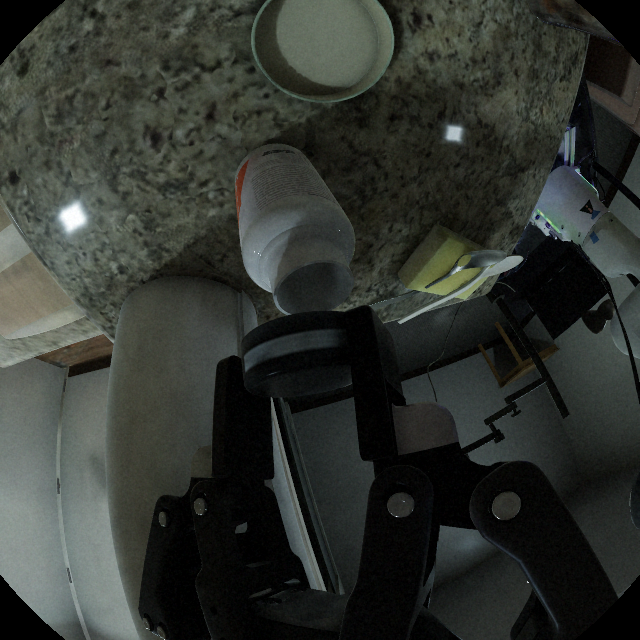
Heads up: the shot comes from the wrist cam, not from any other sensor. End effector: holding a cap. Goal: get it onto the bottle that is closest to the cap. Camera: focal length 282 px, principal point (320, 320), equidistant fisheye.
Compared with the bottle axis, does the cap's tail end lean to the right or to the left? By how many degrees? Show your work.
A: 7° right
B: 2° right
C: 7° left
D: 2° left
Leading end at (304, 340)
10 mm back along its center line: (309, 370)
If it were straight, that would be at (312, 367)
The difference has a component of 3.9 px to the left
At about 3.32 px/mm, that's 3.9 / 3.32 = 1.2 mm
Its tail end leans asin(1.2 / 10) = 7° that way, so its leading end points to the right
=> C

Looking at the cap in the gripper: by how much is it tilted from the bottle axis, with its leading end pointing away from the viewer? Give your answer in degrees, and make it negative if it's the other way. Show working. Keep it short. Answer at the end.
If it were straight, the cap would be seen about 59° from end-on
It's seen about 69° from end-on
Its tail end leans 69 - 59 = 10° away from the viewer, so its leading end points toward the viewer
=> -10

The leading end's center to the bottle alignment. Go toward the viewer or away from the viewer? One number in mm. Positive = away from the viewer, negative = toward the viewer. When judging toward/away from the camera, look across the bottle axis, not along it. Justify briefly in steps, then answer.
Leading end at (304, 340), bottle at (314, 291)
Gap along the axis ≈ 22.6 mm
Pushed straight on, it lands at (289, 288)
Its miss has a component of 10.5 px toward the viewer
Scale that way ≈ 1.77 px/mm
Offset = 10.5 / 1.77 = 5.9 mm
=> 5.9
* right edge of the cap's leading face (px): (366, 326)
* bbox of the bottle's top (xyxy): [273, 260, 354, 317]
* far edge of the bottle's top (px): (321, 314)
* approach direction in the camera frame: [-0.27, -0.78, 0.56]
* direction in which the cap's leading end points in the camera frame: [-0.18, -0.89, 0.41]
